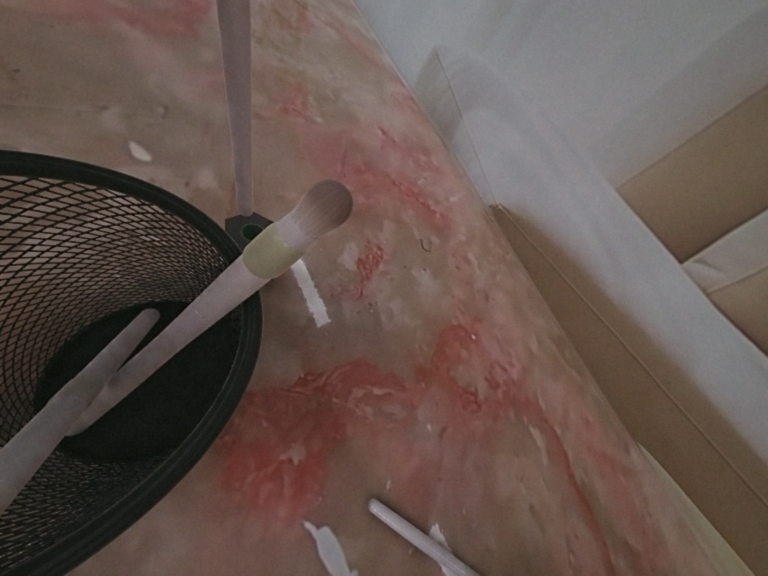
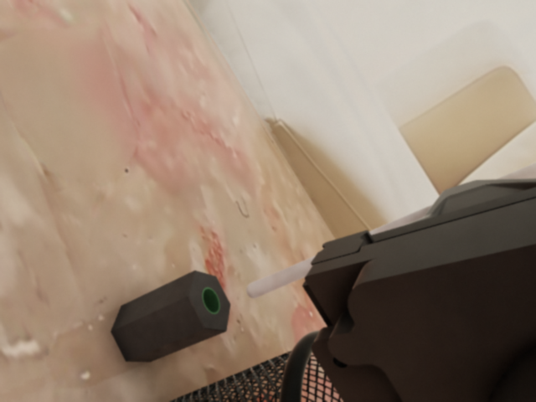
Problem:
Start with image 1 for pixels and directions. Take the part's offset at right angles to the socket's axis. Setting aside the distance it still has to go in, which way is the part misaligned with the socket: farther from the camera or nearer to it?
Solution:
Nearer
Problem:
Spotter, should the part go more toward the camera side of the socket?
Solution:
No
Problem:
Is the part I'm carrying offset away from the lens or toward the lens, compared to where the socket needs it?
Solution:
It's offset toward the lens.
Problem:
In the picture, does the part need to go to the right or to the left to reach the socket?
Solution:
It needs to go to the right.
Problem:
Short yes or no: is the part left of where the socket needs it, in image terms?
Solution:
Yes
